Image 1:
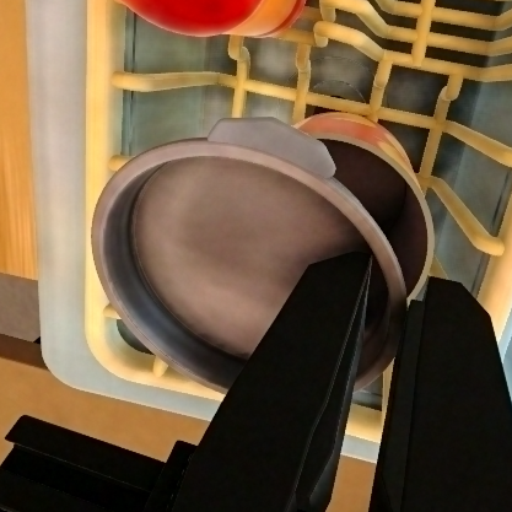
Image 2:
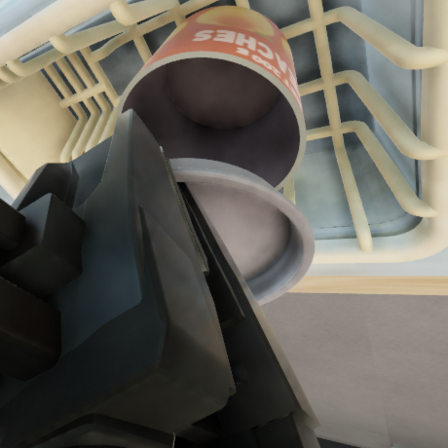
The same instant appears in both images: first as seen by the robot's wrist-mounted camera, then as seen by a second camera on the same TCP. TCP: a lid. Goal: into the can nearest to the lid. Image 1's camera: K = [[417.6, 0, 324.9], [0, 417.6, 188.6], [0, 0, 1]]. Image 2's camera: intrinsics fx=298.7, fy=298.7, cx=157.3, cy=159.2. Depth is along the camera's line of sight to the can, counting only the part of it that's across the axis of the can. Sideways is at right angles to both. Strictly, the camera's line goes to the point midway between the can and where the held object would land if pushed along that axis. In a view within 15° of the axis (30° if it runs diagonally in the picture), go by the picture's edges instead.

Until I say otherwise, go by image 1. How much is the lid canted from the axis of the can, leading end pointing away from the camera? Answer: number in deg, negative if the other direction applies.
-12
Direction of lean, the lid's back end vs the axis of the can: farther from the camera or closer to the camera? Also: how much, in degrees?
Farther, 12°
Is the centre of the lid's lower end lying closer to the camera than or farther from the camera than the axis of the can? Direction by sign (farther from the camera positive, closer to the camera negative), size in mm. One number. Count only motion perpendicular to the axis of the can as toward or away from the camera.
-2
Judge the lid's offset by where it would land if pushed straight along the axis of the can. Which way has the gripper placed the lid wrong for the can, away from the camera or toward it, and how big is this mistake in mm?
Toward the camera, 2 mm.
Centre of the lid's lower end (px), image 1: [255, 269]
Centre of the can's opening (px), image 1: [320, 242]
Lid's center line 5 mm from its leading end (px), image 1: [246, 284]
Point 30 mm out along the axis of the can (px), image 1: [301, 299]
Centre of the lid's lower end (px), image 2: [185, 236]
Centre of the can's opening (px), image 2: [202, 144]
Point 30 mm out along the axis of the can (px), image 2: [184, 210]
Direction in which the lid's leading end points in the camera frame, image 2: [0.07, -0.63, 0.77]
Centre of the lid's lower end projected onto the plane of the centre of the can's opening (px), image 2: [202, 170]
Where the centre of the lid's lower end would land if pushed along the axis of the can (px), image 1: [284, 220]
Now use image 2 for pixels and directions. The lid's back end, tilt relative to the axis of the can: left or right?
Right
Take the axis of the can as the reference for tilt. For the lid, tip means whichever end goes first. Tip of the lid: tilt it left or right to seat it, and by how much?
Right by 12°
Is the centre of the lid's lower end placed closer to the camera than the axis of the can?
No
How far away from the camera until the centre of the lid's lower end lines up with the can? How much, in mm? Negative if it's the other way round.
-12
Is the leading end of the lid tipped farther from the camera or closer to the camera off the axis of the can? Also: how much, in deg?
Farther, 3°
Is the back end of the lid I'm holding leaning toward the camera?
Yes.
